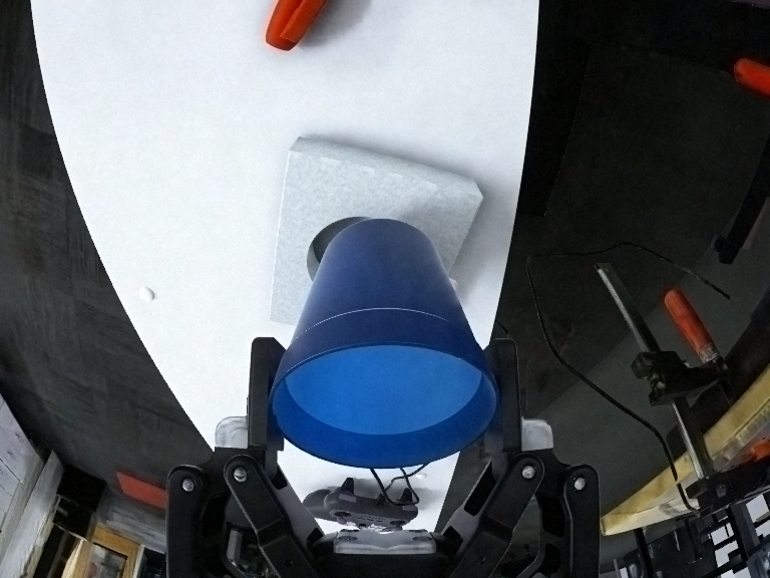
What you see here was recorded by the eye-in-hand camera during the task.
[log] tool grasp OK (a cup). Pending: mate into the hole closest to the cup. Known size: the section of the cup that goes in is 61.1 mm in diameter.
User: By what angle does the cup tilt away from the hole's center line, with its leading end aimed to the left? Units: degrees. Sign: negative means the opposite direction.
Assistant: +1.0
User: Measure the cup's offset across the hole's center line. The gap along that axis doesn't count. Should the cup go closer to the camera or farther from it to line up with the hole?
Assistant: Farther
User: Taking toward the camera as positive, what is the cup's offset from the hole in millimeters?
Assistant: 16 mm
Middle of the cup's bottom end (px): [380, 268]
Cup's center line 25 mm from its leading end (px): [381, 302]
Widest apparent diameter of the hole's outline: 110 px
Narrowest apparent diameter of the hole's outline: 91 px
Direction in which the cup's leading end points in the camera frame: [-0.02, -0.63, 0.78]
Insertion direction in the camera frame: [0.00, -0.62, 0.79]
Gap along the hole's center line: 24 mm
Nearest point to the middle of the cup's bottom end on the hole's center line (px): [359, 293]
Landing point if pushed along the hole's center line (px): [381, 242]
